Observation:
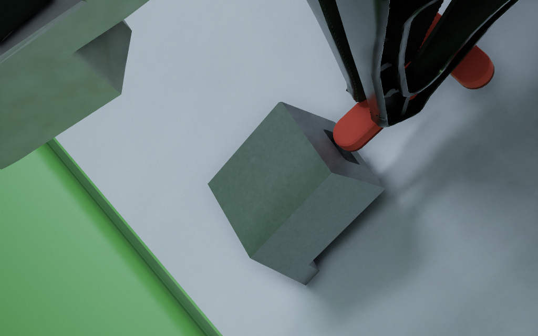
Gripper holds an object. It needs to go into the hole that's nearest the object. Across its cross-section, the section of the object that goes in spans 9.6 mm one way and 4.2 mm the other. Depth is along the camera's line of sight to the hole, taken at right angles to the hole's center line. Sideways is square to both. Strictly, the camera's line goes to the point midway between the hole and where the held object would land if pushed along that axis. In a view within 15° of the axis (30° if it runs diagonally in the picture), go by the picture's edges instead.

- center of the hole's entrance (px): [340, 146]
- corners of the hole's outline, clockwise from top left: [321, 128], [336, 133], [360, 165], [345, 160]
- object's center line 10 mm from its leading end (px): [364, 119]
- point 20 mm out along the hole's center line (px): [390, 94]
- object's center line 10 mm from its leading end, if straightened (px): [362, 118]
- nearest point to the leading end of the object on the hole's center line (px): [342, 144]
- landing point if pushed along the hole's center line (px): [336, 146]
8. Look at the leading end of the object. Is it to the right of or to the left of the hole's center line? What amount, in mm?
0.9 mm left
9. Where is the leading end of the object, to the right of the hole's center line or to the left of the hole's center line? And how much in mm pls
0.9 mm left
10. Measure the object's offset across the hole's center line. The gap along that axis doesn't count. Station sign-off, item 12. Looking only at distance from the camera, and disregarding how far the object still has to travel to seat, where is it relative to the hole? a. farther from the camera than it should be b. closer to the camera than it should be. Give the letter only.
b
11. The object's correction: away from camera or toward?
Away from the camera.
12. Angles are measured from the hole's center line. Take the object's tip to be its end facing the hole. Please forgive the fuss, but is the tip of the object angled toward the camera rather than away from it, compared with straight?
Yes
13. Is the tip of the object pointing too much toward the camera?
Yes
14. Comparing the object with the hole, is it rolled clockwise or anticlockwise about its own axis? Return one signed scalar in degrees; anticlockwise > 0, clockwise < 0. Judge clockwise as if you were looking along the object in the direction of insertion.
-1
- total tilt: 11 degrees
